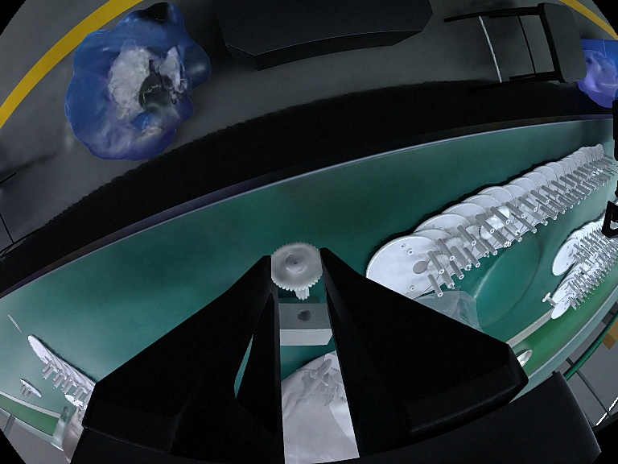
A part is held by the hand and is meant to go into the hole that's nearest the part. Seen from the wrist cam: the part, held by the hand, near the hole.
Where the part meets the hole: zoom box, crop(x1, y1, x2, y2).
crop(240, 240, 360, 360)
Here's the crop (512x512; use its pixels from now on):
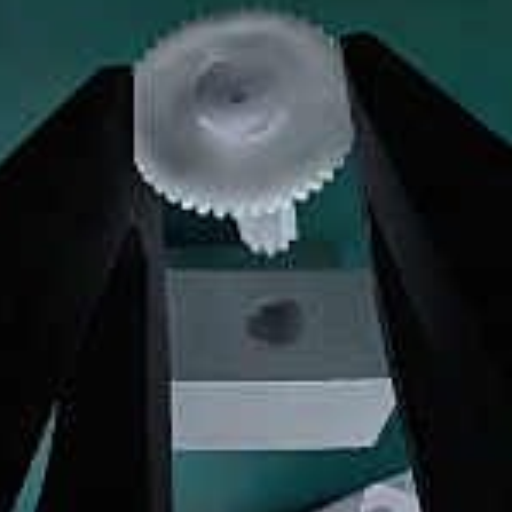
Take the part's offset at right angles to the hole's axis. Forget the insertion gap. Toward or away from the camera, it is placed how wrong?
Too much toward the camera
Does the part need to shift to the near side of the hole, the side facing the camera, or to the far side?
far
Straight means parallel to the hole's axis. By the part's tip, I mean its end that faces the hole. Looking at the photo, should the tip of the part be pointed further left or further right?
It should be pointed further left.
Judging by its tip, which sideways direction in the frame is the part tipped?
Right
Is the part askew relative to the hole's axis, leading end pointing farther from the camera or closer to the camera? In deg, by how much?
Farther, 5 degrees
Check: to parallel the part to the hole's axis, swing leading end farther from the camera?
No
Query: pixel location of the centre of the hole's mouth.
[275, 321]
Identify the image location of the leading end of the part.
[269, 230]
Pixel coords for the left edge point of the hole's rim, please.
[245, 316]
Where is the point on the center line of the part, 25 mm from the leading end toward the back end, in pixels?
[240, 107]
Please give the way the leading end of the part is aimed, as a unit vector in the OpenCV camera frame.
[0.08, 0.63, 0.77]
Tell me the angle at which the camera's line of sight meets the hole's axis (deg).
24 degrees
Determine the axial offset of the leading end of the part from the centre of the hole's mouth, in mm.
34.1 mm
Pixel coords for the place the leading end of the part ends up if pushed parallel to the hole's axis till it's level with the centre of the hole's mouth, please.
[251, 351]
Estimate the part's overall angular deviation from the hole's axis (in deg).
10 degrees
